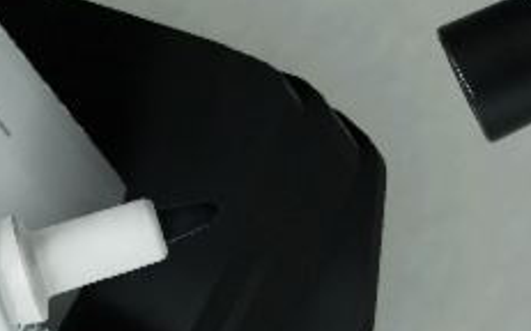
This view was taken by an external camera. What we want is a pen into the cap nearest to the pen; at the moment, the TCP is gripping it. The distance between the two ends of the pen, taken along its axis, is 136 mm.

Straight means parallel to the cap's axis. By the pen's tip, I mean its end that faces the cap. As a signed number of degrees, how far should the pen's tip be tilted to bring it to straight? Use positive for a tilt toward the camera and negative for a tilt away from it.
+12°
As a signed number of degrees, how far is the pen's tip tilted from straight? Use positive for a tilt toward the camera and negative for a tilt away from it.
-12°
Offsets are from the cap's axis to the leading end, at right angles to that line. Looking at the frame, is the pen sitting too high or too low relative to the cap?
Too low
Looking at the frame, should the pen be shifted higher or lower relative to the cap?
Higher
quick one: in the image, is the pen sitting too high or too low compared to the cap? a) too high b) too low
b
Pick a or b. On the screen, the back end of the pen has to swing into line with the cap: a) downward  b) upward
a
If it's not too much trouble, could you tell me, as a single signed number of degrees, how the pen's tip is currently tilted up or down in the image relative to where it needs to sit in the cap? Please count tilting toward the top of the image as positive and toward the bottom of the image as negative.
-8°
